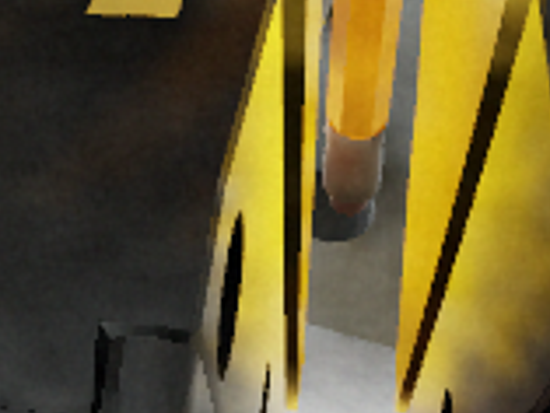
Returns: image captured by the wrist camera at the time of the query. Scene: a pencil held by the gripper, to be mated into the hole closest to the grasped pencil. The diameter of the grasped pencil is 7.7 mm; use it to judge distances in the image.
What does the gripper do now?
Swing the pencil's rear end 3° right and 4° towards the camera, pivoting on its leading end. Move the pencil 2 mm left. Then guide it straight in.
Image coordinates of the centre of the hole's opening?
[330, 204]
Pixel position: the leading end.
[348, 201]
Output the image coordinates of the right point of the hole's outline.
[375, 212]
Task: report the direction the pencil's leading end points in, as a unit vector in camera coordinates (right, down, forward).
[-0.04, 0.74, 0.68]
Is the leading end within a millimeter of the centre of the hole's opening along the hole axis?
Yes
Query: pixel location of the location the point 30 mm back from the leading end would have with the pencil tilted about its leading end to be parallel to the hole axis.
[378, 44]
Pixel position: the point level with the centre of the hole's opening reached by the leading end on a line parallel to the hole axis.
[348, 202]
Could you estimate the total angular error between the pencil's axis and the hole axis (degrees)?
5°
